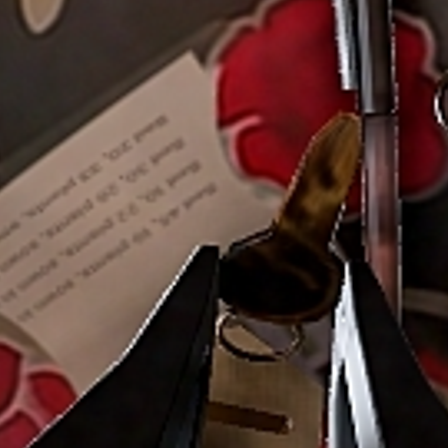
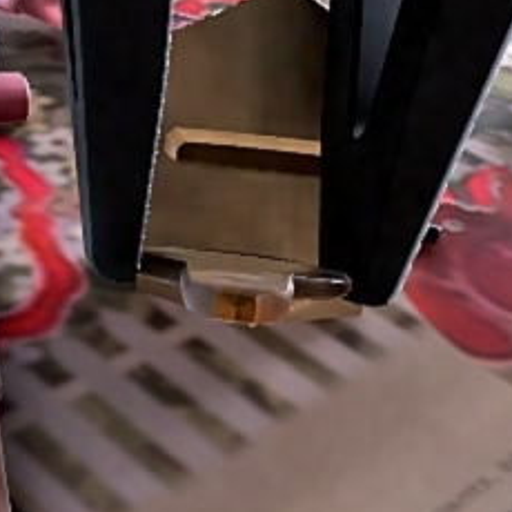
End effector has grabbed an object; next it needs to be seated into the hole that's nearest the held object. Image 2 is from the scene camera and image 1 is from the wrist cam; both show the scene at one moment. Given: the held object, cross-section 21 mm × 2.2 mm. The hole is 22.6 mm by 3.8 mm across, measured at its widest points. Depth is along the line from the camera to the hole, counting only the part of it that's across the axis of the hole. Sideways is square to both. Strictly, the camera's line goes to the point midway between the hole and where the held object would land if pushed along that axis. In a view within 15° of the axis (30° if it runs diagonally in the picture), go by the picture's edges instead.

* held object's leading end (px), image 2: (237, 258)
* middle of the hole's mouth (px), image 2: (269, 154)
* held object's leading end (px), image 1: (248, 358)
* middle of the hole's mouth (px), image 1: (229, 414)
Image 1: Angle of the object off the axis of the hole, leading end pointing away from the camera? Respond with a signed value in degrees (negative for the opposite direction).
-1
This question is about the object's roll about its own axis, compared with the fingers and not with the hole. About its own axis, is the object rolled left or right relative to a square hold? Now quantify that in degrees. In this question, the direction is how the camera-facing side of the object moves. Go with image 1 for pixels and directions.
1 deg left
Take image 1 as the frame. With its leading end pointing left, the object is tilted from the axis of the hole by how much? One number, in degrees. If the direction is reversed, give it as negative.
-1
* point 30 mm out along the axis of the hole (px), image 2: (276, 132)
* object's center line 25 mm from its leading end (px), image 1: (286, 268)
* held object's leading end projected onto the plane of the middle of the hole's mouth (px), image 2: (237, 258)
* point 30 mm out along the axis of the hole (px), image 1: (276, 311)
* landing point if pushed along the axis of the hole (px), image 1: (248, 360)
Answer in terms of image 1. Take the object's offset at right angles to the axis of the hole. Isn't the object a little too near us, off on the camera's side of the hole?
No
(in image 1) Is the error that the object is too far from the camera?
Yes
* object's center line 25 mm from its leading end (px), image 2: (237, 274)
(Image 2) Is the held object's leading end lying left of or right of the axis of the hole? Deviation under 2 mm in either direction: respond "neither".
left
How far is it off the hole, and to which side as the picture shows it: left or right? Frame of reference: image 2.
3.4 mm to the left
